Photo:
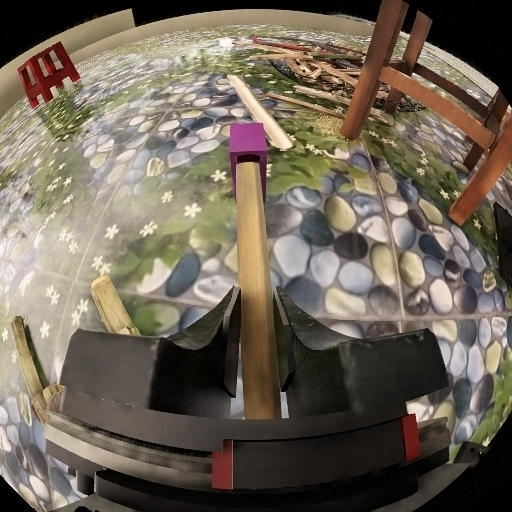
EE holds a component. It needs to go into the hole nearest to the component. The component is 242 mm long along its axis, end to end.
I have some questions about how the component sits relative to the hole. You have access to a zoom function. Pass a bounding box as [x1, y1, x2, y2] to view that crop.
[200, 130, 310, 240]
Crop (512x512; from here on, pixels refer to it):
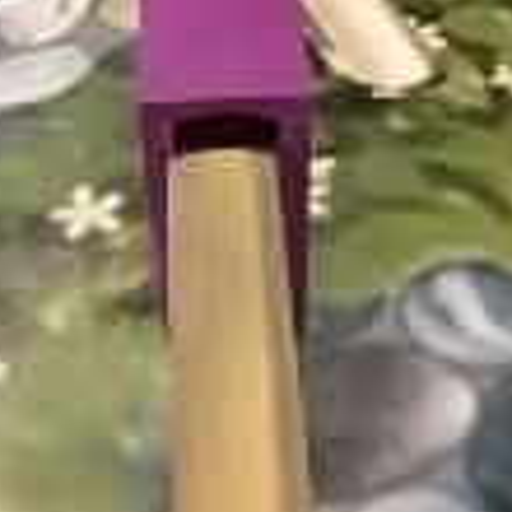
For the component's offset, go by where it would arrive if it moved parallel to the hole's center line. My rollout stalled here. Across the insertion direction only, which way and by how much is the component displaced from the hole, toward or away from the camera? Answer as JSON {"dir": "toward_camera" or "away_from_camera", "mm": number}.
{"dir": "toward_camera", "mm": 3.8}
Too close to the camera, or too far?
Too close.
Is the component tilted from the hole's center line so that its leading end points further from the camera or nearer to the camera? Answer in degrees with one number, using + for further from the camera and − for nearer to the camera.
0
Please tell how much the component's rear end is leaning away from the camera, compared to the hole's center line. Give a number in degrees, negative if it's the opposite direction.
0
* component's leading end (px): [221, 162]
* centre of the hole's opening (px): [224, 129]
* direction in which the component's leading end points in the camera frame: [-0.06, -0.89, 0.46]
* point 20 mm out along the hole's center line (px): [228, 189]
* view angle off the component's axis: 40 degrees
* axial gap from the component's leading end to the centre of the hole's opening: 15.7 mm
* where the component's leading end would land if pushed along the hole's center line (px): [219, 116]
